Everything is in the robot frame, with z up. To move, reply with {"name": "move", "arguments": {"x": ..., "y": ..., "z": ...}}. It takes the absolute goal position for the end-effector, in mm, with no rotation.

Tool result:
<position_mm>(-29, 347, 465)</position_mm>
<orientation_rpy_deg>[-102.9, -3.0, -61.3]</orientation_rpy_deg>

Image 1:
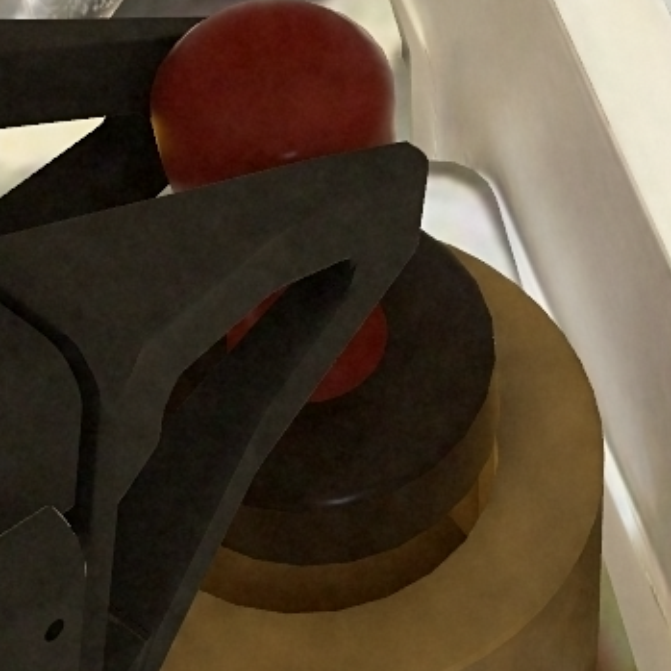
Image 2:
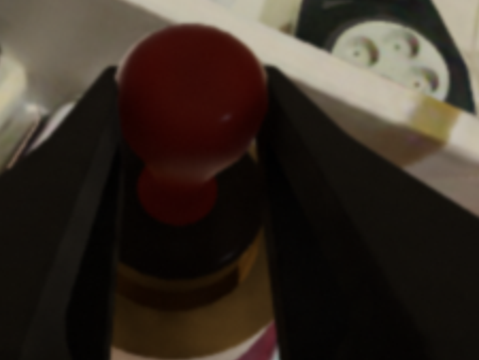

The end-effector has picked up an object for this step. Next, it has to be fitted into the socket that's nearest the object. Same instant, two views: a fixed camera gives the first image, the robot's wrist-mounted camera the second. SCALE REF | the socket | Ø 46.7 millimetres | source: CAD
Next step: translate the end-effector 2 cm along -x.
{"name": "move", "arguments": {"x": -49, "y": 347, "z": 465}}
